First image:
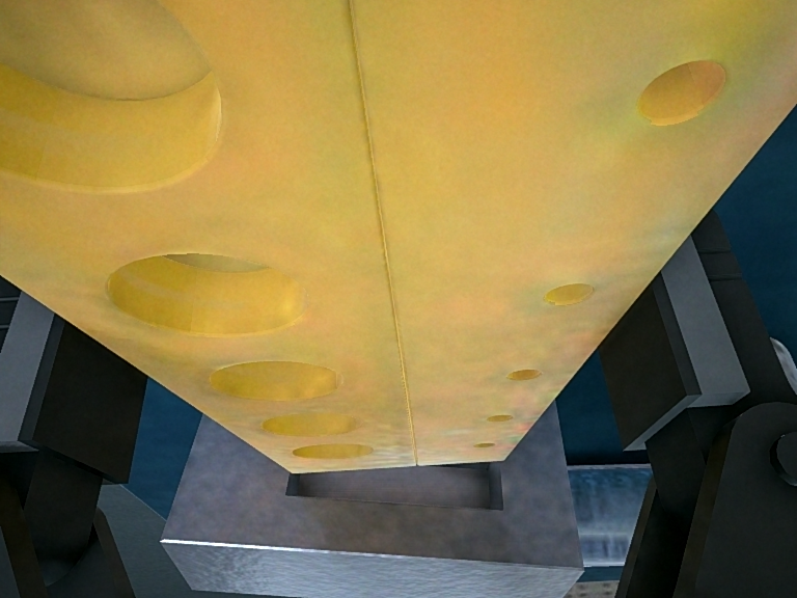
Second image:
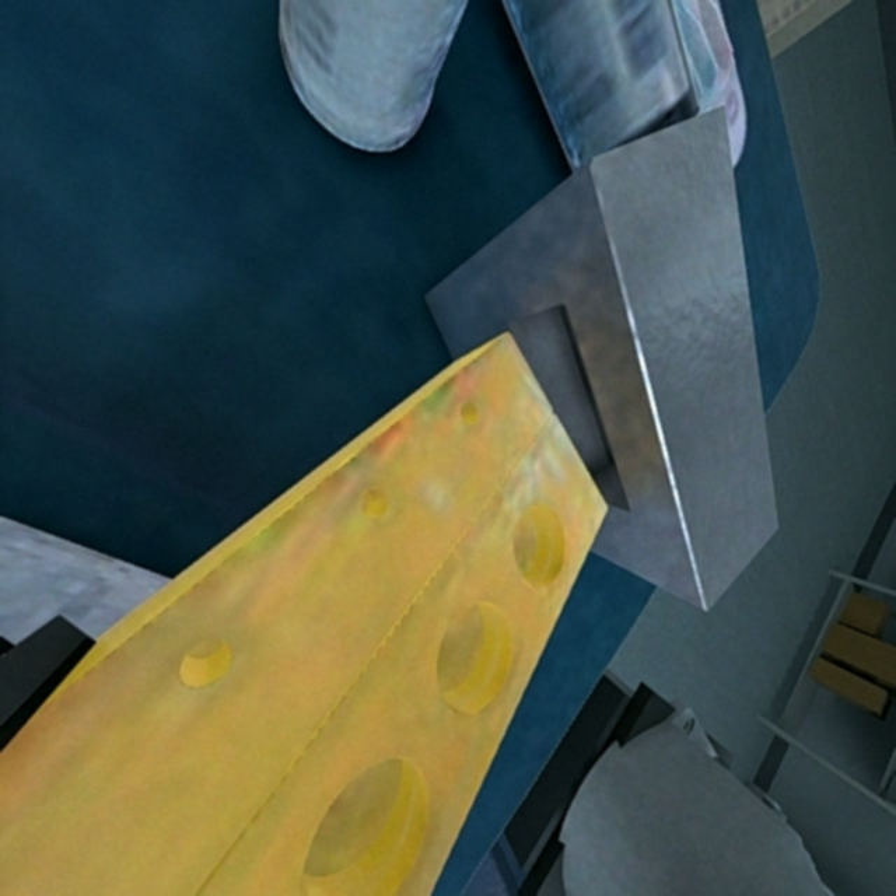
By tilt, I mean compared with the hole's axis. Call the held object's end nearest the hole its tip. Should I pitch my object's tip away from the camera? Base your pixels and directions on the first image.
No.
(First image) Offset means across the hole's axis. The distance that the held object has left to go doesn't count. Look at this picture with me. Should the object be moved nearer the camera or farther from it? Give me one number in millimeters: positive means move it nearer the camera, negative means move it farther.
+7.9 mm
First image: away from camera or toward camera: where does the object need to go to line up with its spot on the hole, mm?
toward camera, 7.9 mm
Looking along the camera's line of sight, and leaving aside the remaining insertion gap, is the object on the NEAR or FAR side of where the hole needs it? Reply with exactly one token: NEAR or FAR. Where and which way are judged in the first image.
FAR
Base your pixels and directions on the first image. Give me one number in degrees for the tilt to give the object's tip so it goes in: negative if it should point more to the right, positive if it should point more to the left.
+4°
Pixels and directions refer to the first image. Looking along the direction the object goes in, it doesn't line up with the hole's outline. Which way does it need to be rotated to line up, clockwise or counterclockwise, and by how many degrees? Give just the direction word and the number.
clockwise 6
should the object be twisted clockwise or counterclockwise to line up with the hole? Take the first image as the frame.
clockwise
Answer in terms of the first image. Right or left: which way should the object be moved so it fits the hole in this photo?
right
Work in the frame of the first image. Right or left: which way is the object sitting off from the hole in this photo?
left
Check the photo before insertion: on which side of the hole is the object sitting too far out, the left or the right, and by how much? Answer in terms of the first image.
The left, 1.2 mm
